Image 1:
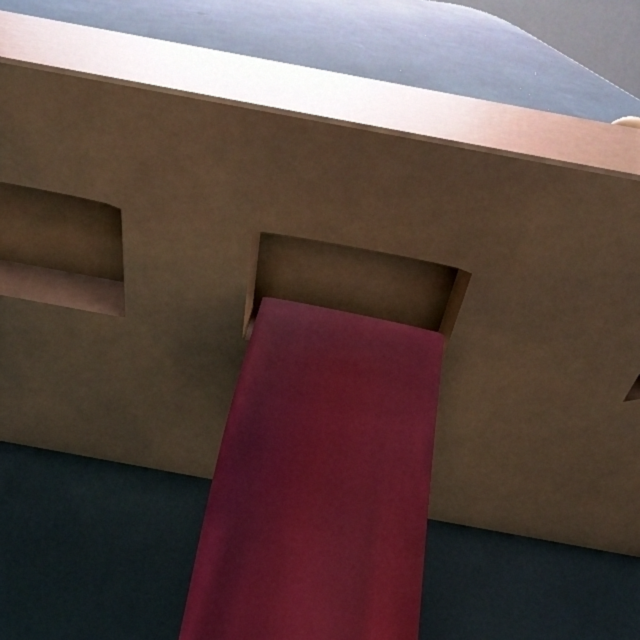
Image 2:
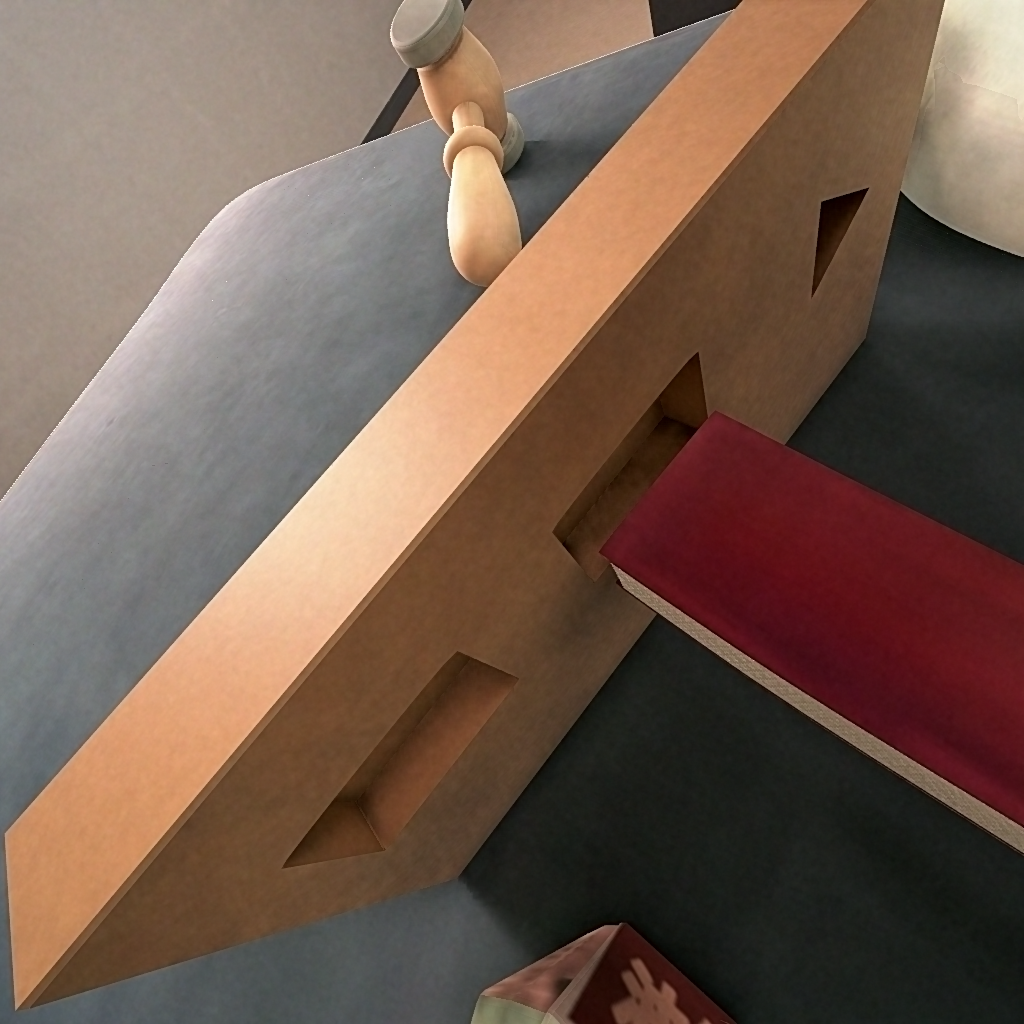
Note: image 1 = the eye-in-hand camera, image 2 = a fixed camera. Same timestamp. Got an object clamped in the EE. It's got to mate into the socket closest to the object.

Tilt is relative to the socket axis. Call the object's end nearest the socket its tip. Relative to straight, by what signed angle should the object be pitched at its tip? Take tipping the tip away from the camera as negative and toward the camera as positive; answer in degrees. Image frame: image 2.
-4°

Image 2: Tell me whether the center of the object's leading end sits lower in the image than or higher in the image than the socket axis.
lower

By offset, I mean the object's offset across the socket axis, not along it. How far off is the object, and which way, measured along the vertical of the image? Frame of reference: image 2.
2 mm toward the bottom

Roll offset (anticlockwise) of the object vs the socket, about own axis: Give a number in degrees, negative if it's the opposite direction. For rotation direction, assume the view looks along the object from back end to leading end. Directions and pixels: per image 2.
-1

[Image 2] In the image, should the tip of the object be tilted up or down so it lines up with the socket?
down

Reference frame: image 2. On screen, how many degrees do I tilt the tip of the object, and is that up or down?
2°, down

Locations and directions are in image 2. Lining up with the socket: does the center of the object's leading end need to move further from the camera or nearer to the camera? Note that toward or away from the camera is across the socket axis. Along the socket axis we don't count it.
nearer

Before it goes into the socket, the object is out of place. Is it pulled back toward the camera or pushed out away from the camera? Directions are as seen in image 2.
Pushed out
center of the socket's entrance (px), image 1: (350, 306)
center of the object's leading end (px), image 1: (344, 351)
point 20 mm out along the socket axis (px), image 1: (341, 381)
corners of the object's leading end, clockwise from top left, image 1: (263, 294), (445, 331), (418, 402), (253, 369)
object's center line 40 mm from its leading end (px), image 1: (317, 549)
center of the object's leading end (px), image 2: (661, 502)
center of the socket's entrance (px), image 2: (641, 475)
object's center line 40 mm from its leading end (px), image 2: (901, 638)
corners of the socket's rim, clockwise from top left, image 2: (697, 346), (710, 434), (594, 583), (550, 530)
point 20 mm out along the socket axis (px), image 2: (750, 531)
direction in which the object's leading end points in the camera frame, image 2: [-0.69, -0.50, 0.53]
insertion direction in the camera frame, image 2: [-0.66, -0.46, 0.59]
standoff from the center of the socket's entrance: 2 mm
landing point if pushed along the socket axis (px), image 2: (652, 496)
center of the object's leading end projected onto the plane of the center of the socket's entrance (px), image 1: (345, 343)
